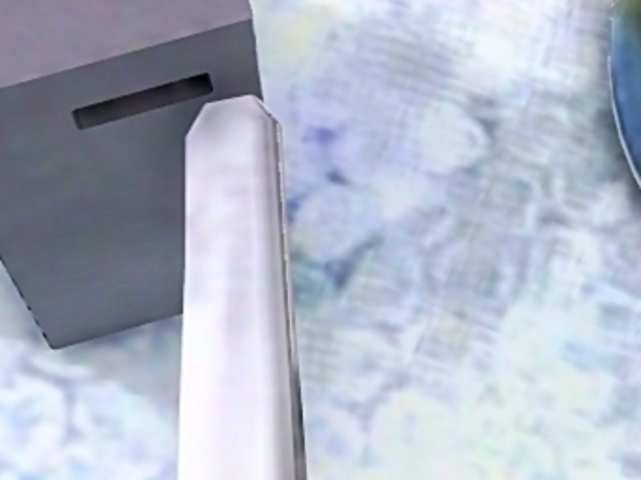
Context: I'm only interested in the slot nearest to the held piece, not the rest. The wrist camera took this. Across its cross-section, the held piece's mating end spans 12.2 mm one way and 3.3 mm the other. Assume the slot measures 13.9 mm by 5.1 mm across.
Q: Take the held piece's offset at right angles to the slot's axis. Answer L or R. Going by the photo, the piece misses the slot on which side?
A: R

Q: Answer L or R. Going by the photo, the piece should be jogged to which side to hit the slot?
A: L

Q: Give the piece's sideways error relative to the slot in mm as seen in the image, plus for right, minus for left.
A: +8 mm

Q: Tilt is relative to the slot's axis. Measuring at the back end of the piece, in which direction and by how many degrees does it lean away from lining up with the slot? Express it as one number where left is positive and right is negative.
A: +14.4°

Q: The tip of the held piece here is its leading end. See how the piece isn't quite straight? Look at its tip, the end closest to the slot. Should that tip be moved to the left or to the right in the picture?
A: Left

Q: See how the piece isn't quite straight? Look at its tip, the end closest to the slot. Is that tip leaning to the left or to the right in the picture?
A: Right

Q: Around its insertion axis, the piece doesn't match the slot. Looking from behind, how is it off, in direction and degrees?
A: Counter-clockwise by 20.1°
